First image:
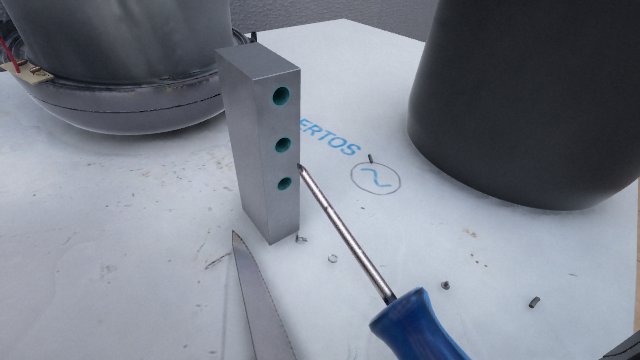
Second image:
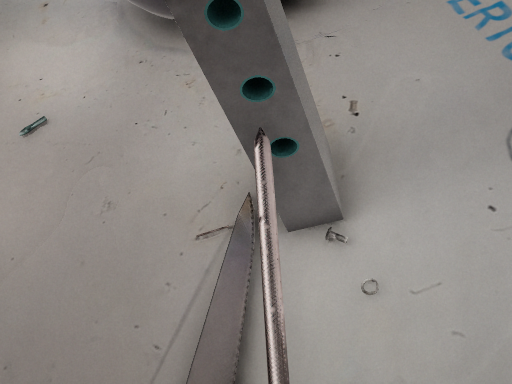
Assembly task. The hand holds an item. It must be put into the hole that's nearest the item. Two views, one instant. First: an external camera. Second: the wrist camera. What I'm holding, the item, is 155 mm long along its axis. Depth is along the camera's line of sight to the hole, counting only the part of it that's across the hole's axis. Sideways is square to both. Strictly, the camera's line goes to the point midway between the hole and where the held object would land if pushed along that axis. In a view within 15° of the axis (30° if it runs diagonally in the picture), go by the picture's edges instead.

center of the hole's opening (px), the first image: (283, 145)
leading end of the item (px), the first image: (297, 163)
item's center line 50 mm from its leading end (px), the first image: (360, 254)
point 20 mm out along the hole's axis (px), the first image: (306, 167)
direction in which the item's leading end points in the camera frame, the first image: [-0.52, -0.73, 0.45]
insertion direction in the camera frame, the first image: [-0.60, -0.56, 0.58]
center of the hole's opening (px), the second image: (257, 89)
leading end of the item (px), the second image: (260, 128)
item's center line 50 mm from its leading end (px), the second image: (273, 314)
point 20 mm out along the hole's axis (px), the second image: (261, 139)
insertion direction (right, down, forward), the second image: [-0.05, -0.78, 0.63]
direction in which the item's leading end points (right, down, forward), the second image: [-0.05, -0.90, 0.43]
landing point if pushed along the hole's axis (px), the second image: (258, 95)
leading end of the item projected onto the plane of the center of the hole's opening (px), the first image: (282, 149)
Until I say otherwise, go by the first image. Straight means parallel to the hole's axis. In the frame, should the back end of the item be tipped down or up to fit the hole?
up
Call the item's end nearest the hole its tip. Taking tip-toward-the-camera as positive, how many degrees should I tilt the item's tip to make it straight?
-8.2 degrees
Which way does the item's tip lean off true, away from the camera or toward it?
Toward
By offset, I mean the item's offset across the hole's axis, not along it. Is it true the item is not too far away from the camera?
No
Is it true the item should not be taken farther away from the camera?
Yes
